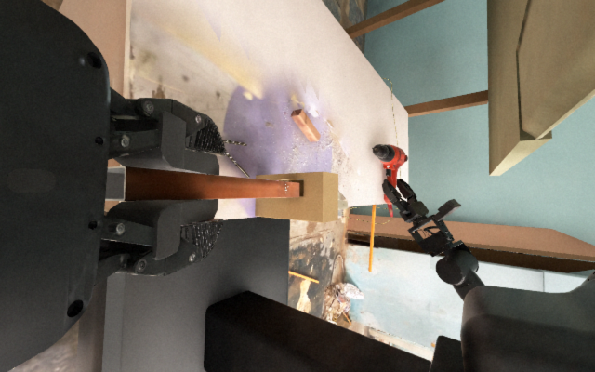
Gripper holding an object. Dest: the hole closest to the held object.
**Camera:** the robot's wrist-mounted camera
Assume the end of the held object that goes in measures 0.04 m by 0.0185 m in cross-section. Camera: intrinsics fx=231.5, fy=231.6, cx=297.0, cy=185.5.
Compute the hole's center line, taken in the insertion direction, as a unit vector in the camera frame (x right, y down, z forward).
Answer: [0.60, 0.03, 0.80]

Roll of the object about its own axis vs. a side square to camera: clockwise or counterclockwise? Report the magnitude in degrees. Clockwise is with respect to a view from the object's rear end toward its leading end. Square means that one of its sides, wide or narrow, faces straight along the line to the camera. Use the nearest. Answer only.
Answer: counterclockwise, 2°

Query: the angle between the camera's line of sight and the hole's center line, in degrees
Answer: 39°

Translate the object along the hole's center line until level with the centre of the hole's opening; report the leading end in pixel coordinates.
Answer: x=288, y=190

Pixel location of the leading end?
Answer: x=286, y=190

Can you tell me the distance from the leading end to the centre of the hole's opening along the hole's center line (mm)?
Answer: 5.5 mm

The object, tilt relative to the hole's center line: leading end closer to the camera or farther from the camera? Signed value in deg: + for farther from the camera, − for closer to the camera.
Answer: +8

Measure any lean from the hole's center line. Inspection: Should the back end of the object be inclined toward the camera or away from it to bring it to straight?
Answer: The back end should be inclined 8° away from the camera.

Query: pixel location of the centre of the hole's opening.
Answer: x=290, y=187
